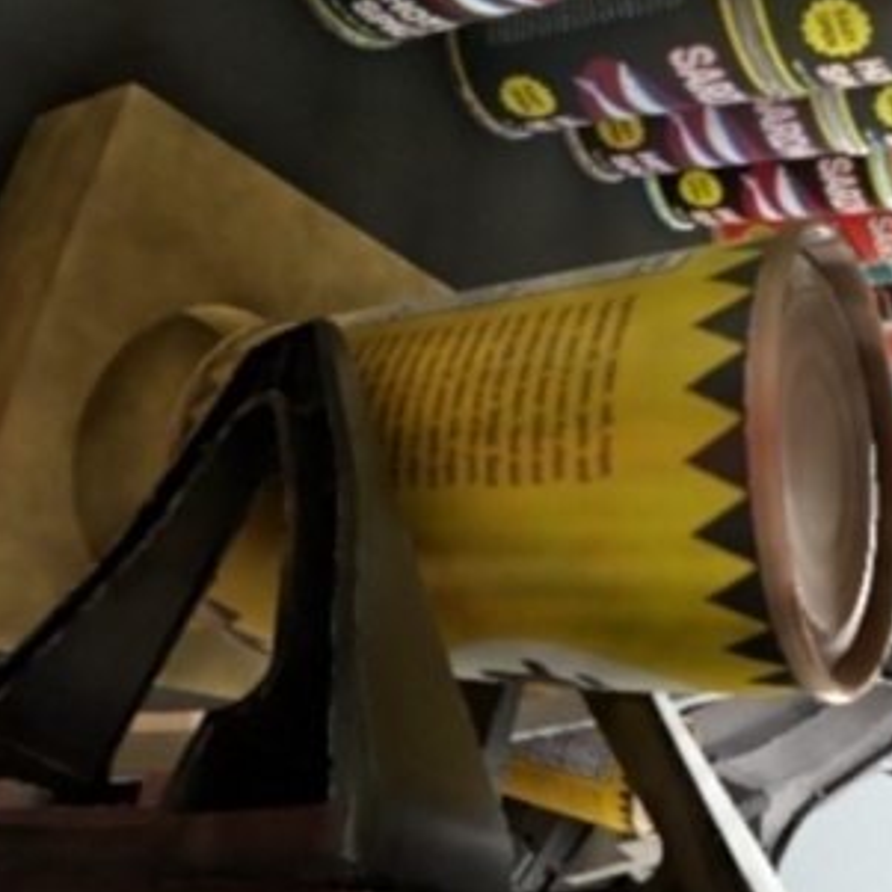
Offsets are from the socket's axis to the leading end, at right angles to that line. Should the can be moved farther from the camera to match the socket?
No

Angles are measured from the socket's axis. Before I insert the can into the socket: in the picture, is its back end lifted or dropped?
Lifted

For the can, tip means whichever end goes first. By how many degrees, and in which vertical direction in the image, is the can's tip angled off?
8° down

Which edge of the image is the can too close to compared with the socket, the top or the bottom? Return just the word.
bottom
